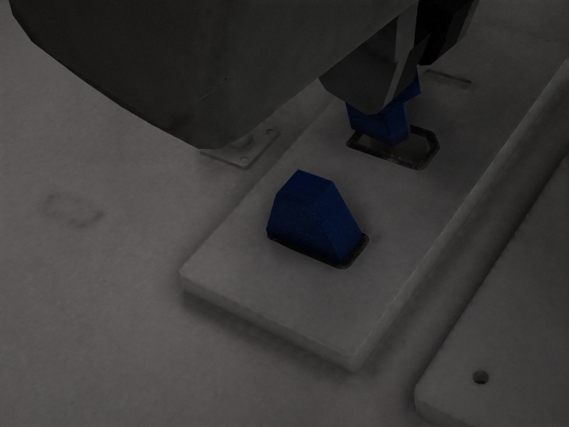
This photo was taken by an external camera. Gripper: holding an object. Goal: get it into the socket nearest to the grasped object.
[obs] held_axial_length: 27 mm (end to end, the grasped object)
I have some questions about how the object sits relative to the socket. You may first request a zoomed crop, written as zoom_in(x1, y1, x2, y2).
zoom_in(340, 60, 500, 220)
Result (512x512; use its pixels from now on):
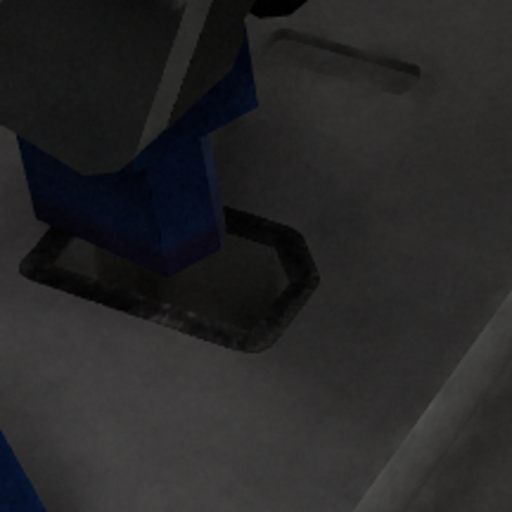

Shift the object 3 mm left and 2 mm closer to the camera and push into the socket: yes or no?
No. That move goes the wrong way. Tilt the object's top 4.5° right and 13.6° closer to the camera, pivoting on its bottom. Move the object 3 mm right and 2 mm closer to the camera. Then slide it straight in.
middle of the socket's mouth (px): (179, 259)
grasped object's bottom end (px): (138, 227)
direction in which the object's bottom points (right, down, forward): [0.24, 0.82, 0.53]
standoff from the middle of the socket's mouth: 3 mm
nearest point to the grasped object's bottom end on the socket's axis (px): (176, 236)
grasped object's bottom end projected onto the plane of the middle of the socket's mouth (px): (141, 251)
